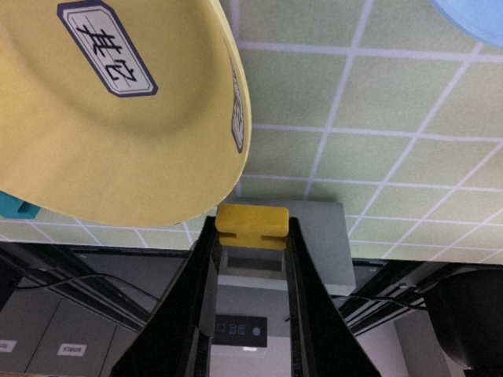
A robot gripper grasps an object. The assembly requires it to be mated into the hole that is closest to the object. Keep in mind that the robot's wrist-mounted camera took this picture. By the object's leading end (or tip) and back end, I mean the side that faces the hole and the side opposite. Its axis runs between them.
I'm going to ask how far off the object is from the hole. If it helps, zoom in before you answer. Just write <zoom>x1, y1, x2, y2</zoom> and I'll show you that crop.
<zoom>190, 160, 320, 290</zoom>
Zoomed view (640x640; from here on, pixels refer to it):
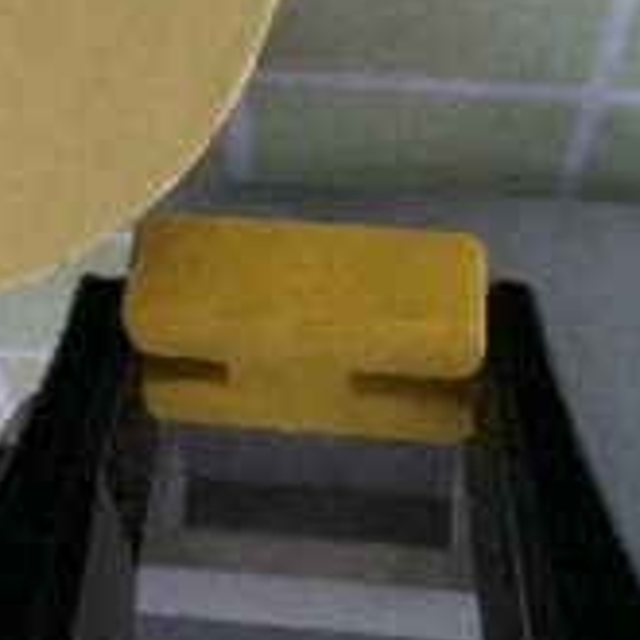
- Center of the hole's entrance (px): (312, 488)
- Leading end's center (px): (311, 386)
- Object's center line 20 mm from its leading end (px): (305, 282)
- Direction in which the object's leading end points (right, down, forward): [0.03, 0.64, 0.76]
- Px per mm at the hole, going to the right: 8.3
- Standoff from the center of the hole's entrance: 22 mm
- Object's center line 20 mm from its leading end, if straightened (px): (306, 286)
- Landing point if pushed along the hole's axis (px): (315, 473)
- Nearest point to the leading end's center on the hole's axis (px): (307, 402)
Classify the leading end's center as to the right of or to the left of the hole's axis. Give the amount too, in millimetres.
Right, 1 mm
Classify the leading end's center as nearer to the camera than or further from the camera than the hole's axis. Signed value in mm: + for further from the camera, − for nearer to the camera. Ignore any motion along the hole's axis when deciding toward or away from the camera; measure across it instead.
2
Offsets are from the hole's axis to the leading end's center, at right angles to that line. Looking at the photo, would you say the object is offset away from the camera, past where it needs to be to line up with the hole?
Yes
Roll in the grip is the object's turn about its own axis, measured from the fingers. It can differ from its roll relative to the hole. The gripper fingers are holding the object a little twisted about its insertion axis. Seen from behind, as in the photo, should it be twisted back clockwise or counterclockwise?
Counterclockwise
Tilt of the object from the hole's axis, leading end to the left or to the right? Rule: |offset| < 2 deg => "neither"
neither
